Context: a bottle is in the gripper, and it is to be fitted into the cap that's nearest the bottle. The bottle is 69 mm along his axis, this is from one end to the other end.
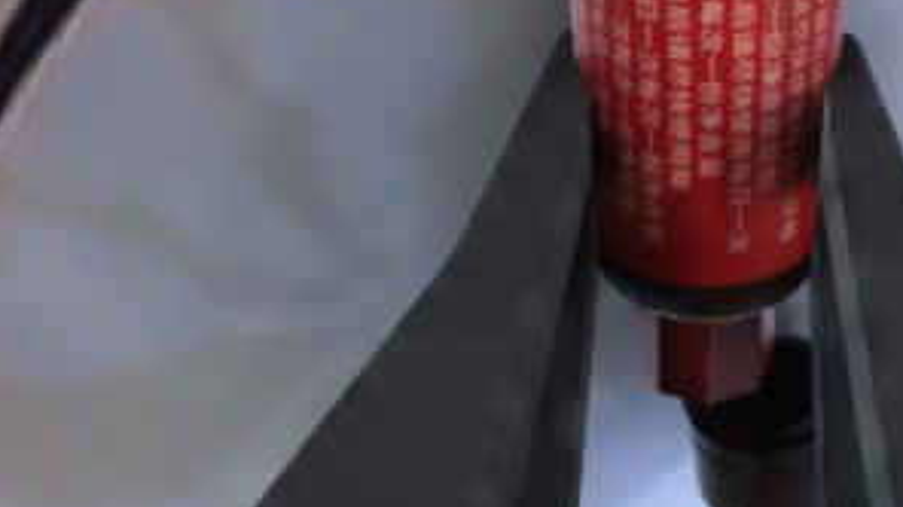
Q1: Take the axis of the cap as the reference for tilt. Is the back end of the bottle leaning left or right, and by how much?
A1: Right, 7°
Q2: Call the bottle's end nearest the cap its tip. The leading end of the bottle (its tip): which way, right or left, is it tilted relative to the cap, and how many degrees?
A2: Left, 7°
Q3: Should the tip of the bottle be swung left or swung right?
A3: It should be swung right.
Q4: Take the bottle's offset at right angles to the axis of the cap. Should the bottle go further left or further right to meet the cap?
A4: right
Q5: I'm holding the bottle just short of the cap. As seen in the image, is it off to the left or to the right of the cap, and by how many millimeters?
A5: To the left, 7 mm
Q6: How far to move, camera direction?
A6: 1 mm away from the camera.
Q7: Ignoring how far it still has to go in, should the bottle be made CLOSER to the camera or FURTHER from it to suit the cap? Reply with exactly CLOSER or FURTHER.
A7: FURTHER
